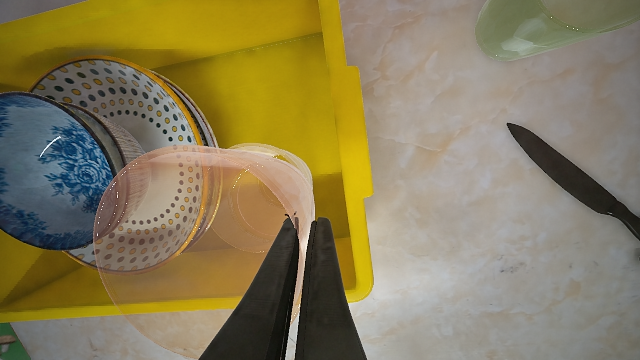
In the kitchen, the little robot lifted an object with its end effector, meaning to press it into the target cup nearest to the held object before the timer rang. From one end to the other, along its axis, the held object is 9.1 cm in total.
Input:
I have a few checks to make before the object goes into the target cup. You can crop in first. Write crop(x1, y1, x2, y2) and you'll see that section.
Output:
crop(110, 70, 400, 360)
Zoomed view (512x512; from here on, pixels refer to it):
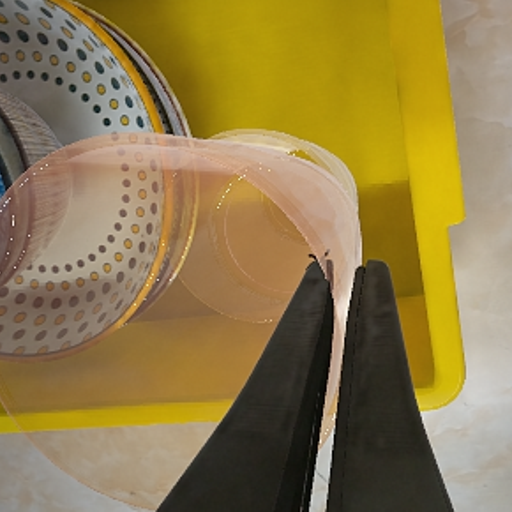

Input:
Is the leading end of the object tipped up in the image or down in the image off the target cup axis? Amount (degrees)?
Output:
1 degree up

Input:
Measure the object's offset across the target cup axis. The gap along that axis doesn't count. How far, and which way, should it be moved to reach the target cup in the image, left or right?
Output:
15.6 mm left

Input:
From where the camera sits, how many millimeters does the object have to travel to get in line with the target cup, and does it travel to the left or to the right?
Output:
15.6 mm, to the left

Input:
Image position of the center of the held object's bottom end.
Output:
(286, 231)

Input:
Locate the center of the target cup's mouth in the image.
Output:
(252, 229)

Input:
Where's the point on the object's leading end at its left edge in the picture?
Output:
(214, 229)

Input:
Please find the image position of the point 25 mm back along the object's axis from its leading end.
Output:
(264, 248)

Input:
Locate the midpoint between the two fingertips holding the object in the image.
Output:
(342, 283)

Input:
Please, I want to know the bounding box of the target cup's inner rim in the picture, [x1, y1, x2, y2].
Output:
[164, 135, 345, 319]

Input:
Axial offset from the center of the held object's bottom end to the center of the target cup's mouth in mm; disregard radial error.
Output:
2.8 mm

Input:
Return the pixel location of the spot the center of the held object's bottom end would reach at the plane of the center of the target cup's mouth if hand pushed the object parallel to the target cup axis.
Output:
(288, 229)

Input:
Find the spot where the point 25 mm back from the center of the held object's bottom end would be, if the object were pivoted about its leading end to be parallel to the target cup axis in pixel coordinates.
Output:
(264, 247)
